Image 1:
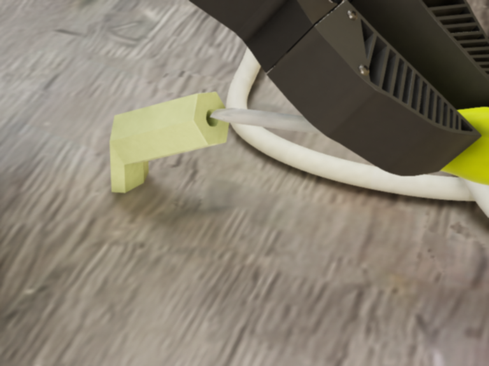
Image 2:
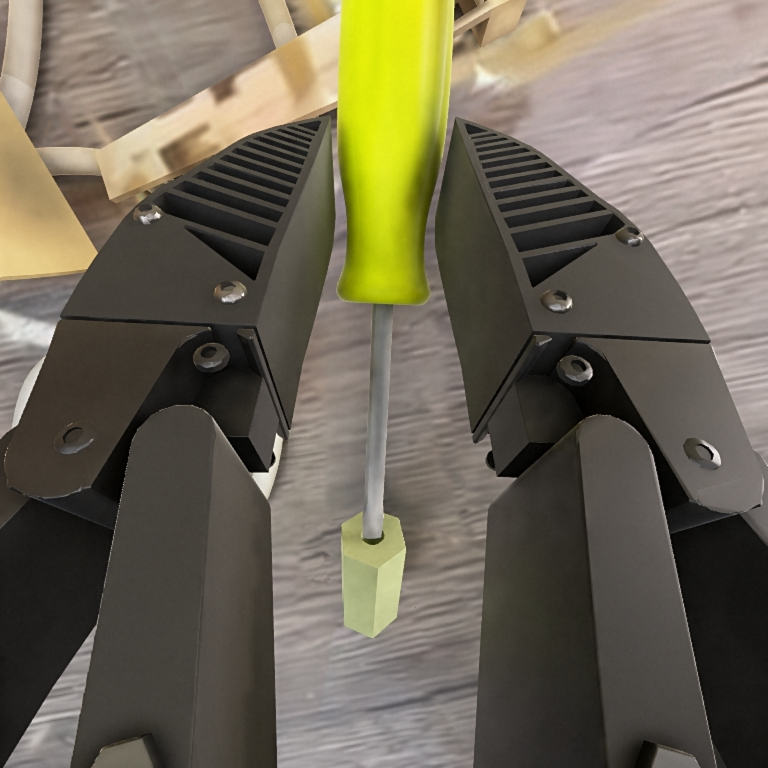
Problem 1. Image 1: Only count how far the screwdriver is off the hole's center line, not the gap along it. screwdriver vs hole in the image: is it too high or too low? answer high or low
high

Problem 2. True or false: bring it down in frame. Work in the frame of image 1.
True

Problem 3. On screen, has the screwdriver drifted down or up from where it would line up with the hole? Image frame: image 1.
Up

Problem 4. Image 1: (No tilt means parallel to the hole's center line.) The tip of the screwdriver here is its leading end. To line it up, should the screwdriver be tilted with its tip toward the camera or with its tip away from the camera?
Tilt it 5° with its tip away from the camera.

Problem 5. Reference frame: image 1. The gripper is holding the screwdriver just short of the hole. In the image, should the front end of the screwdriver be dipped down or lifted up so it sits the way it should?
down

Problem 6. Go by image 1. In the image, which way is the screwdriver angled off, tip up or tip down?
Tip up

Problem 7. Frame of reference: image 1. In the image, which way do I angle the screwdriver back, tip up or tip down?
Tip down
